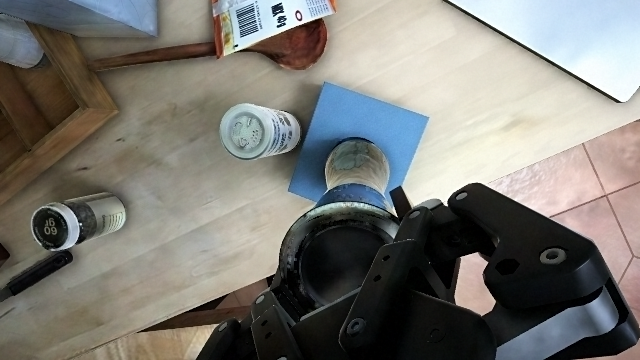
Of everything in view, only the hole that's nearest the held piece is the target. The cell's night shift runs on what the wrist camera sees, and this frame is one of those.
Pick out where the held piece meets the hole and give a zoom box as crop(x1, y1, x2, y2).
crop(220, 70, 450, 300)
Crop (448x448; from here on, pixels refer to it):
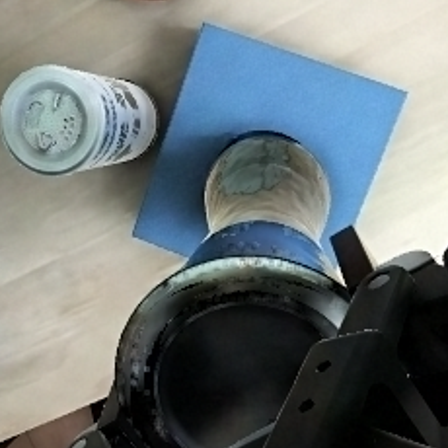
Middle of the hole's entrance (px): (261, 191)
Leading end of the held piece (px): (267, 196)
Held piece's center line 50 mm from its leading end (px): (266, 223)
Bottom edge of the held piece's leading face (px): (266, 256)
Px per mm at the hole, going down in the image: 1.9

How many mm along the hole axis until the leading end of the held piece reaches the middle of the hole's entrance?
Unclear from nearly end-on: about 0 to 19 mm. A side view would help.
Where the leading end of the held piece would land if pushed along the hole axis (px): (268, 194)
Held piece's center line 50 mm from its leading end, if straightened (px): (259, 209)

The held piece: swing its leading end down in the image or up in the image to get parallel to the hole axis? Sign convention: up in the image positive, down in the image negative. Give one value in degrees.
-7

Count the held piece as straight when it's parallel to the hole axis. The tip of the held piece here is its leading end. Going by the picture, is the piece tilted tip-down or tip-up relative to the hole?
tip-up

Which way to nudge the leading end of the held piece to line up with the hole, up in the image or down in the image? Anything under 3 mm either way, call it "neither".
neither

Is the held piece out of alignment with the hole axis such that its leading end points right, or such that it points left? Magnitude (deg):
Left, 3°

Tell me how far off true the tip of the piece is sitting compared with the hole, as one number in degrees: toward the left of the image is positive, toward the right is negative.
3°

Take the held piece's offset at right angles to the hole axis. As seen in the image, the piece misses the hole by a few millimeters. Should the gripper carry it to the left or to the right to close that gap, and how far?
To the left, 3 mm

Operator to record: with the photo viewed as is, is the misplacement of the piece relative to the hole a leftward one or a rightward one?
Rightward
